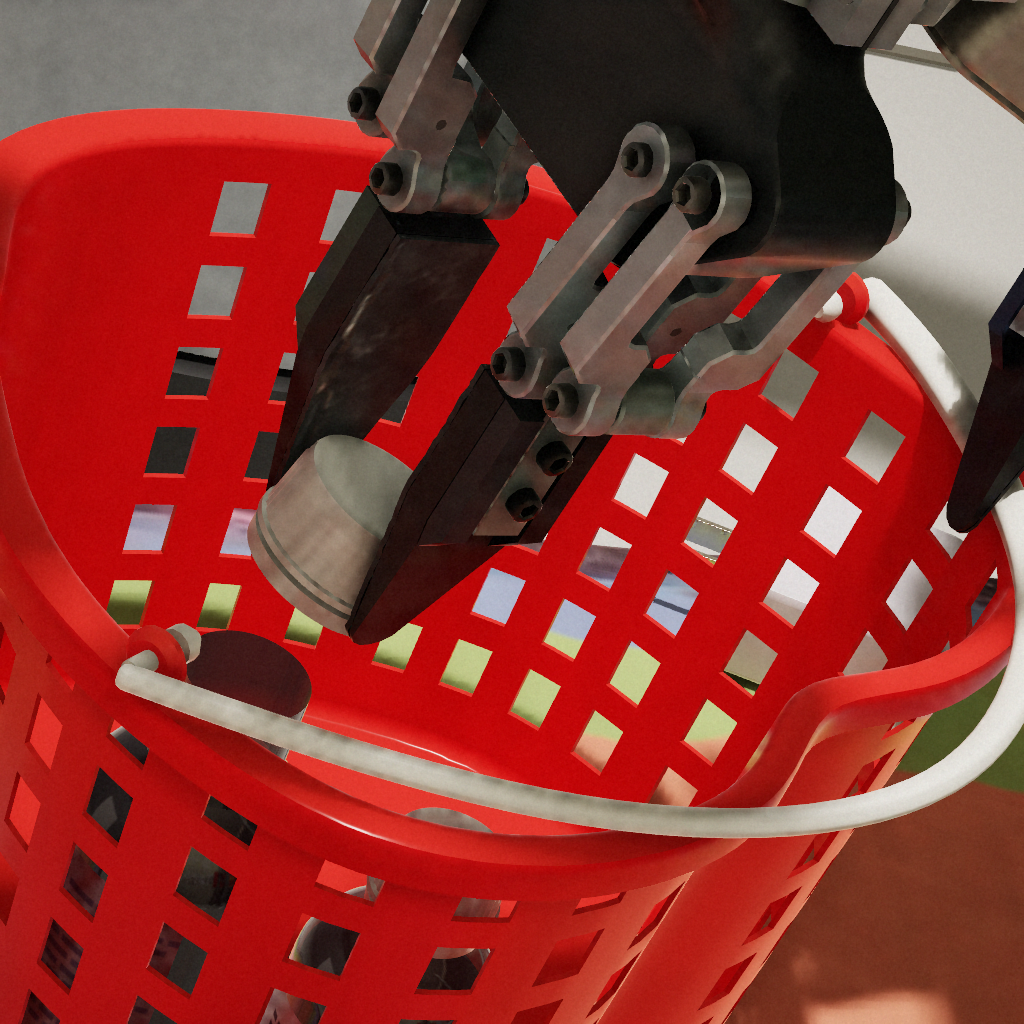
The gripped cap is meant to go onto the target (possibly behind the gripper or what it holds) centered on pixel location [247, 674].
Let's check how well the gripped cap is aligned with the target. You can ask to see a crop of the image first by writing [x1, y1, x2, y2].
[60, 430, 400, 770]
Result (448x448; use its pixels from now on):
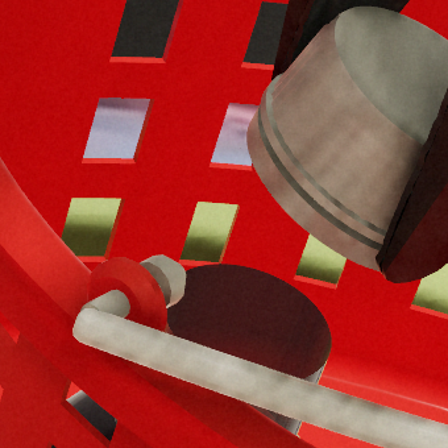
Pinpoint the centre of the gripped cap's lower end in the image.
(341, 192)
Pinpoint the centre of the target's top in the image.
(247, 322)
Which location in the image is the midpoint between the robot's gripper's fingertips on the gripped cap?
(345, 189)
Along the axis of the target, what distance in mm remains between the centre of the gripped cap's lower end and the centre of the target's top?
18.7 mm
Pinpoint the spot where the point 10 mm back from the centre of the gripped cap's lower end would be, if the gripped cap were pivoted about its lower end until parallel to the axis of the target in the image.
(365, 130)
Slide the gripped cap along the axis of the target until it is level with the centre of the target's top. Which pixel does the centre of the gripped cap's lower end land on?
(297, 304)
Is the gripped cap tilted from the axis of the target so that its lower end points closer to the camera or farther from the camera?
closer
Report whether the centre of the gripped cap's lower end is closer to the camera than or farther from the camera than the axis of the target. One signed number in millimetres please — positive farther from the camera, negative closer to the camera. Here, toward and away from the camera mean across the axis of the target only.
7.0
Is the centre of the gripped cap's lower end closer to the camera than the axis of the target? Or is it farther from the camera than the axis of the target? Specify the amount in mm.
7.0 mm farther
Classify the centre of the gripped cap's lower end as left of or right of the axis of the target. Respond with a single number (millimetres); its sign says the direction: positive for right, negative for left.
5.0
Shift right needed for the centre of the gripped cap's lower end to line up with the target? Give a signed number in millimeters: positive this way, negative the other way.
-5.0
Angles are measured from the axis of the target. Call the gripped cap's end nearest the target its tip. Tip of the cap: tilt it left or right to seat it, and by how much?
Right by 16°
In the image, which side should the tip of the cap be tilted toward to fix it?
Right
